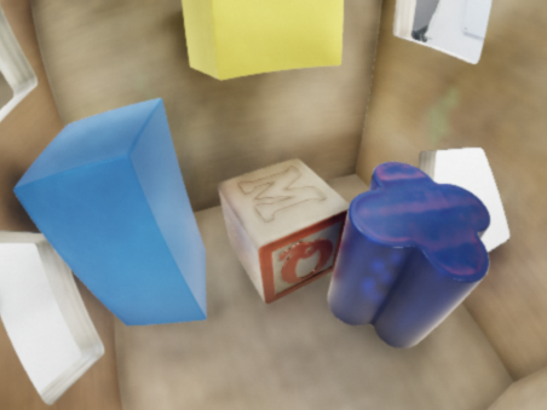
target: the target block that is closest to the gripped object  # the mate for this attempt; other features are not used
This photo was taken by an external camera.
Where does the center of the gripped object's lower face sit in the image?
(258, 62)
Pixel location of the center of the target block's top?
(281, 193)
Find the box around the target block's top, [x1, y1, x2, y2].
[215, 155, 355, 249]
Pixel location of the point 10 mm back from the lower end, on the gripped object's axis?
(256, 26)
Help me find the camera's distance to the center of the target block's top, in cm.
7.8 cm
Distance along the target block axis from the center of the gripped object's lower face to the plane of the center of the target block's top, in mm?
34.7 mm
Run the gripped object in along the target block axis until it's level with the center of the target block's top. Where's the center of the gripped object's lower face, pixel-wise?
(263, 170)
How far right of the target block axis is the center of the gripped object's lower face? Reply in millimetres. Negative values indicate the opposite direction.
-5.2
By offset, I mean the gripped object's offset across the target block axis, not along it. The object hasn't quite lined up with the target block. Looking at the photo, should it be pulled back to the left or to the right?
It should be pulled back to the right.
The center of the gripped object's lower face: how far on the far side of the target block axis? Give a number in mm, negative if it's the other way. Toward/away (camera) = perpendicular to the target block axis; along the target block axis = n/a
+11.7
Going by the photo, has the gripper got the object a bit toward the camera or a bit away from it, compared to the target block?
A bit away from the camera, 11.7 mm.
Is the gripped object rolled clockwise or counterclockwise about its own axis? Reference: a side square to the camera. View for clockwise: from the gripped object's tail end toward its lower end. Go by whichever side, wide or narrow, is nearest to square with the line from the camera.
counterclockwise
